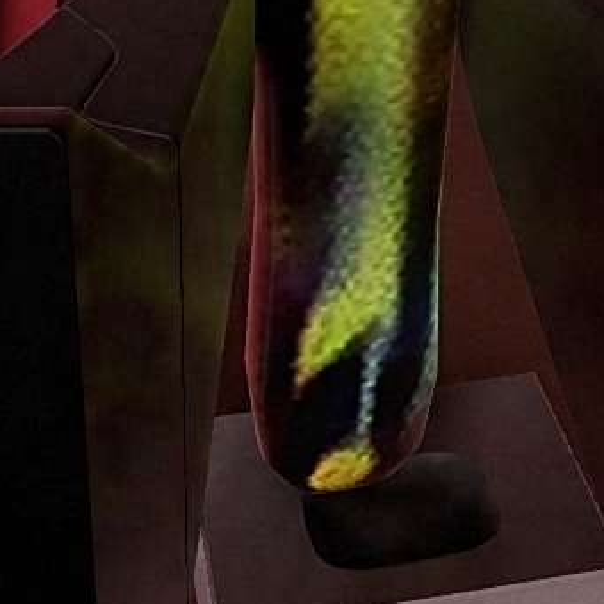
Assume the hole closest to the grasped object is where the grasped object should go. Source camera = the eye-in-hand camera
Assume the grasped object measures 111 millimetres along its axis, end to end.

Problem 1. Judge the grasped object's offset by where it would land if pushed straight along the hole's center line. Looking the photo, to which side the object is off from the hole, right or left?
Left
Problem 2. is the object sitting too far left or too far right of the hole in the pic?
too far left
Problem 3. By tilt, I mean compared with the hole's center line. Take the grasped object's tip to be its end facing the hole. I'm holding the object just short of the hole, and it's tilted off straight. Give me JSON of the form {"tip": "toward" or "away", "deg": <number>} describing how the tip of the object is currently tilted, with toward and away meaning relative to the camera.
{"tip": "toward", "deg": 4}
